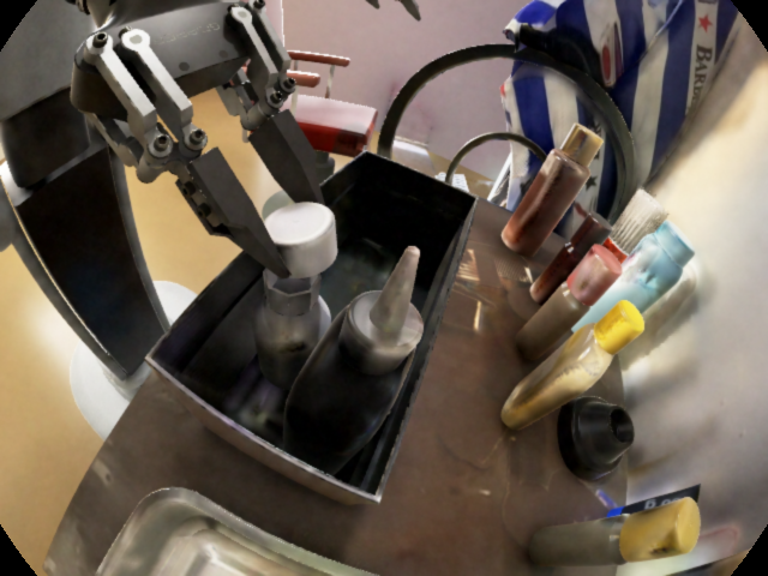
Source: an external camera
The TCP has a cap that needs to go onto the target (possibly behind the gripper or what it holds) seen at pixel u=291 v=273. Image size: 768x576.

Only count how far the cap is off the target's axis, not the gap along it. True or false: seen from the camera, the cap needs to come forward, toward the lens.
True
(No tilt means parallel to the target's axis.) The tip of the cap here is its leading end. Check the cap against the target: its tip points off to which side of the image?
Right
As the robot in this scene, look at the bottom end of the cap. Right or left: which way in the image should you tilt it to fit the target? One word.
left
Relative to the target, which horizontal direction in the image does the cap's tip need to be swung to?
Left
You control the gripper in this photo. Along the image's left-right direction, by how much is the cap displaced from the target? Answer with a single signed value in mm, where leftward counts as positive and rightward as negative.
-5.0 mm
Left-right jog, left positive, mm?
5.0 mm
